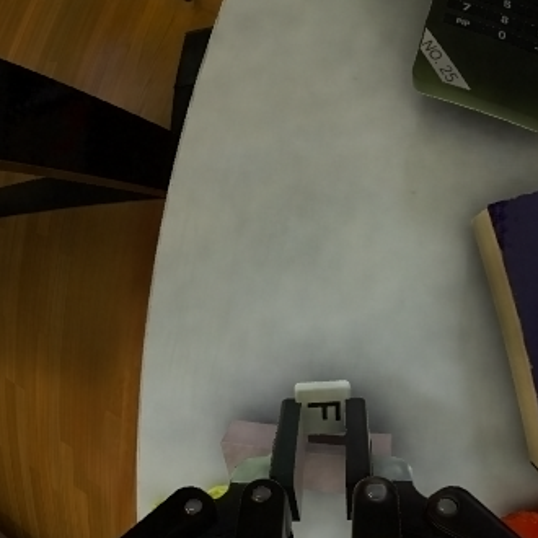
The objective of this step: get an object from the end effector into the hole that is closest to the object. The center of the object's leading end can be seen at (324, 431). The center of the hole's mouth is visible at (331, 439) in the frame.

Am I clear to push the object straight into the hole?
Not yet. Swing the object's rear end 8° nearer to the camera, pivoting on its leading end. Twist it 14° clockwise, as seen from its rear end. Move the object 0.24 cm to the right and 0.59 cm further from the camera. Then slide it straight in.

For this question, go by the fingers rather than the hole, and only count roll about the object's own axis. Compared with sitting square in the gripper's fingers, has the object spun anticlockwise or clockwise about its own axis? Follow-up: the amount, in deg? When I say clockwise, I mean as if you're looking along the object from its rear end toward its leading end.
anticlockwise, 6°

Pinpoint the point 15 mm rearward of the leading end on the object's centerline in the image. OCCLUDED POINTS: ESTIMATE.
(322, 395)

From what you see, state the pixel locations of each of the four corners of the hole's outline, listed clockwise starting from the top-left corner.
(307, 432), (357, 436), (355, 446), (304, 442)

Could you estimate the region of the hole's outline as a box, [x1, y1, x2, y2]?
[304, 432, 357, 446]

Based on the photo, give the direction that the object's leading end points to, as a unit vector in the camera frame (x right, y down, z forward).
[0.03, 0.97, 0.23]

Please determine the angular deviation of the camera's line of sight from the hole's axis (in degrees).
48°

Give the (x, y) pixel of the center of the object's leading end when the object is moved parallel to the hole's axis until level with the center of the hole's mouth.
(325, 450)

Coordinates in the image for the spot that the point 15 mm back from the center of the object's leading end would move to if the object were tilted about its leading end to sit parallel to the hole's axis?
(322, 398)

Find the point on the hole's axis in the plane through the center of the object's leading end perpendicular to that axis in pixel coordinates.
(330, 421)

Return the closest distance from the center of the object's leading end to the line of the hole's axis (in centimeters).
0.64 cm
